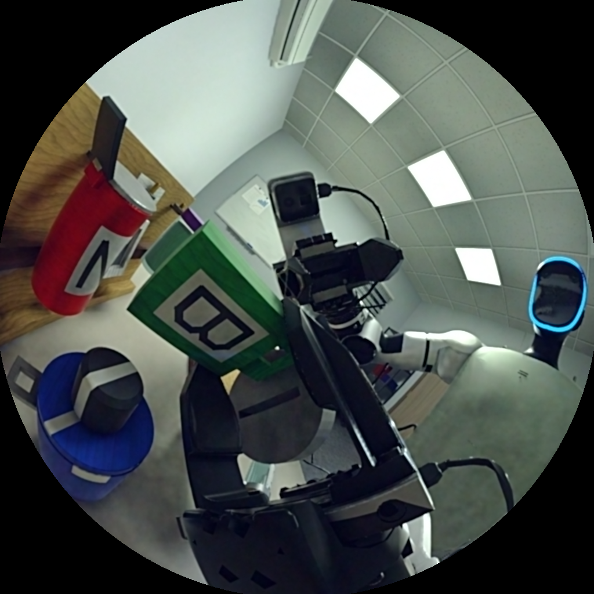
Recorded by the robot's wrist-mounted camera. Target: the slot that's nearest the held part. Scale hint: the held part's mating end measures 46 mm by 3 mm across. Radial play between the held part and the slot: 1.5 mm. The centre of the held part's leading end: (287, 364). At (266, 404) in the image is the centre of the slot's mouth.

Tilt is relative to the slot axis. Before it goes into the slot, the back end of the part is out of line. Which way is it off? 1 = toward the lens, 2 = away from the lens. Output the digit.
2
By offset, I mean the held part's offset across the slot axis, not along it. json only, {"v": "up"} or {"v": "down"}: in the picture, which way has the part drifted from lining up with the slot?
{"v": "up"}
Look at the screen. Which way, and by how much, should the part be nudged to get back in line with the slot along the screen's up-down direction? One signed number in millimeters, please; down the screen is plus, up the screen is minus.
+28 mm
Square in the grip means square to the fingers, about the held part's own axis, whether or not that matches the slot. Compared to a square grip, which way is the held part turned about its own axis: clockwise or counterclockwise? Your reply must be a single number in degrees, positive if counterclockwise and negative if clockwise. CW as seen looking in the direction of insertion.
-2
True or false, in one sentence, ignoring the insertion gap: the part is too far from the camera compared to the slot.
False, it is not too far from the camera.
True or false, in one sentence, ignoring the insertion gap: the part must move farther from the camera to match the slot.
True, it must move farther from the camera.
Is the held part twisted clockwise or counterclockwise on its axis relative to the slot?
counterclockwise
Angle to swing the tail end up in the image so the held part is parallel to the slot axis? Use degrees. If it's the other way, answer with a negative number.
-7
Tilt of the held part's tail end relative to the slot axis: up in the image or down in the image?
up
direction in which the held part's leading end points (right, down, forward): [0.51, 0.63, 0.59]
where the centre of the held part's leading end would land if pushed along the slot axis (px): (292, 367)
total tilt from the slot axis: 7°
